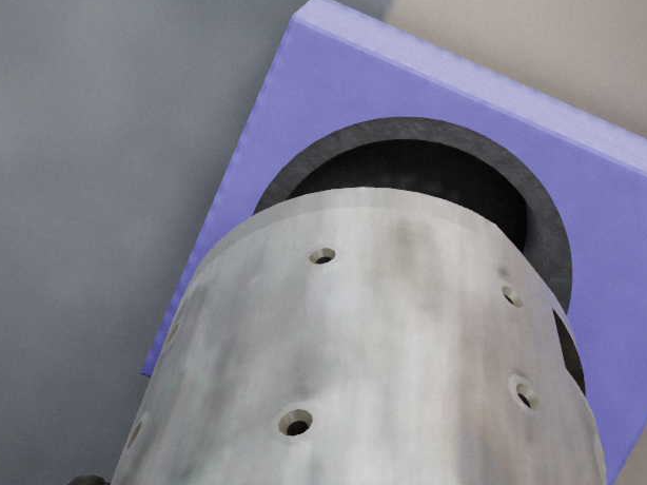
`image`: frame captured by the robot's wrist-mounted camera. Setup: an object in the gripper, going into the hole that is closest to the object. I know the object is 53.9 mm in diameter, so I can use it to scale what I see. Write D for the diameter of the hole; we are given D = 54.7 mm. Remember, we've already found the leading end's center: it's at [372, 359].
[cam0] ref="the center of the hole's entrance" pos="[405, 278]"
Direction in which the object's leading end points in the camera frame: [0.06, -0.41, 0.91]
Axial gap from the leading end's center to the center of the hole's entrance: 49 mm
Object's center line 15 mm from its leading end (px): [366, 445]

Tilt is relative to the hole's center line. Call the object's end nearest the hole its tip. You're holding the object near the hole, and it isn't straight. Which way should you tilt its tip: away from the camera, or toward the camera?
away

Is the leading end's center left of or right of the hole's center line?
Left

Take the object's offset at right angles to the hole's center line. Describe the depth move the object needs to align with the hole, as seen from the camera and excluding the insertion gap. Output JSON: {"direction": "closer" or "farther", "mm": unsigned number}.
{"direction": "farther", "mm": 9}
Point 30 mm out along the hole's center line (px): [405, 354]
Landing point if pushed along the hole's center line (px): [380, 233]
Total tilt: 14°
